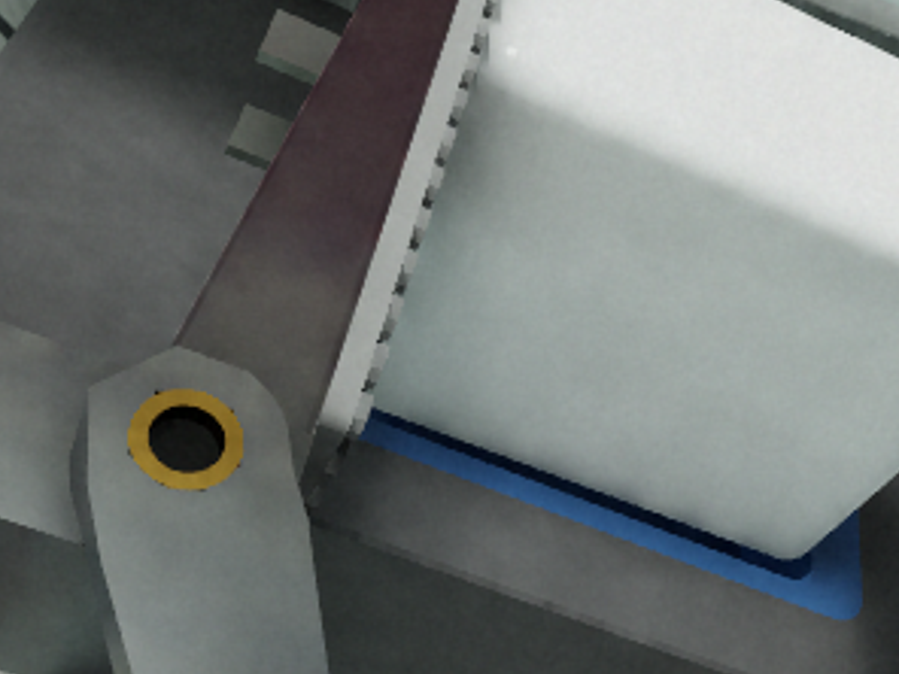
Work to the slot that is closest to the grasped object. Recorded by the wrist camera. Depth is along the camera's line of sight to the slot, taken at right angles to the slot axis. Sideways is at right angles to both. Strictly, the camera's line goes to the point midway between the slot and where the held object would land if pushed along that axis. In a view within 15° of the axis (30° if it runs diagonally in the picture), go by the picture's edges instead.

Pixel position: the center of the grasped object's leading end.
(579, 398)

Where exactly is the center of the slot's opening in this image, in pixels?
(586, 400)

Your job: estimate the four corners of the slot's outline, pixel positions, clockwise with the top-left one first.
(366, 218), (809, 405), (812, 587), (308, 394)

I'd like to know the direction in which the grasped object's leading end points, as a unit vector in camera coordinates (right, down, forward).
[-0.42, 0.54, 0.73]

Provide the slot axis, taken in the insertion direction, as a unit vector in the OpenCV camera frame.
[-0.44, 0.61, 0.66]

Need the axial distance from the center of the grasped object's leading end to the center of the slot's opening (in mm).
2.3

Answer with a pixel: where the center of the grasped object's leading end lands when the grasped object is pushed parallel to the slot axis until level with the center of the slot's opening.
(571, 410)

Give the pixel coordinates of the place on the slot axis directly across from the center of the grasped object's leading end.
(594, 388)

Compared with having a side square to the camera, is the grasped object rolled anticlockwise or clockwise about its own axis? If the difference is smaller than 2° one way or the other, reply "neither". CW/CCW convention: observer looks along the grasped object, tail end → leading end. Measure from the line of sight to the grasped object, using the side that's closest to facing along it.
anticlockwise

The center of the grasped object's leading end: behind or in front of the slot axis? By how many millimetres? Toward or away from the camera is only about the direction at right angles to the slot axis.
2.8 mm in front

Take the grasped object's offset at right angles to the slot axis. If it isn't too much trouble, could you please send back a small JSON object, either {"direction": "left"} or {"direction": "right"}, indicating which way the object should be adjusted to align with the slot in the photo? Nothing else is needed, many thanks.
{"direction": "right"}

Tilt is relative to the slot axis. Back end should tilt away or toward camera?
away
